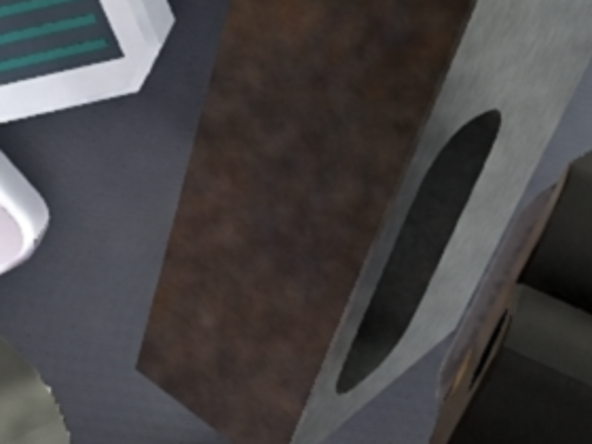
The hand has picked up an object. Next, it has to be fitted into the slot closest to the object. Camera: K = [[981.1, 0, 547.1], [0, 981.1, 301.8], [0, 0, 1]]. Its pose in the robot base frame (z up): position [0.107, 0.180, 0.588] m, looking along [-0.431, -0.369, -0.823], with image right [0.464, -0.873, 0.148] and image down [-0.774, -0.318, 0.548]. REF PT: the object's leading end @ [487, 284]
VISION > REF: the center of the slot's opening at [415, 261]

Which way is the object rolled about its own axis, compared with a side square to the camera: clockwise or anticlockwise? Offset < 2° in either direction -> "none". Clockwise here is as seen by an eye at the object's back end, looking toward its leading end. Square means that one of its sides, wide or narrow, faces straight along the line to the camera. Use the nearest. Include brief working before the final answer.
Across its leading end, its midline runs from [441, 373] to [540, 181]
Square to the camera, that would run from [409, 389] to [564, 179]
So it's rolled about 36° anticlockwise
Answer: anticlockwise

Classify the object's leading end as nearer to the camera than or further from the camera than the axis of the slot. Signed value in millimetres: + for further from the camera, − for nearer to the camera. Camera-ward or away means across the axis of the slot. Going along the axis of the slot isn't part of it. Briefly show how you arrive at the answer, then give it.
Leading end at [487, 284], slot at [415, 261]
Gap along the axis ≈ 11.9 mm
Pushed straight in, it lands at [425, 241]
Its miss has a component of 3.4 px nearer to the camera
Scale that way ≈ 1.77 px/mm
Offset = 3.4 / 1.77 = 1.9 mm
Answer: -1.9

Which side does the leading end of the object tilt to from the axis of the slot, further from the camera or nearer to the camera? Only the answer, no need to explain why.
further

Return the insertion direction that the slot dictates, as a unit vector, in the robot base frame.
[0.00, 0.84, -0.55]

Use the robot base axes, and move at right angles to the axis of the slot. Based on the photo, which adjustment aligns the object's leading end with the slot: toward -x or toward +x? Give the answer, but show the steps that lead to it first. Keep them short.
Move toward the bottom of the picture ≈ 3.4 mm, along [-0.89, 0.25, 0.39]
Move further from the camera ≈ 1.9 mm, along [-0.46, -0.48, -0.74]
x: 3.4 × -0.89 + 1.9 × -0.46 = -3.9 mm
Answer: -x

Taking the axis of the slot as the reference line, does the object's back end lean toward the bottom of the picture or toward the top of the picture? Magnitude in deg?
down, 1°

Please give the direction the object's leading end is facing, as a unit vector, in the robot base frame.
[0.01, 0.82, -0.57]

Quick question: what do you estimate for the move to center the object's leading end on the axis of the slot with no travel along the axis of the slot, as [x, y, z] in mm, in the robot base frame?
[-3.9, -0.1, -0.1]
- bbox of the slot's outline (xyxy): [337, 109, 501, 393]
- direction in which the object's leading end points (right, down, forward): [-0.80, -0.58, 0.17]
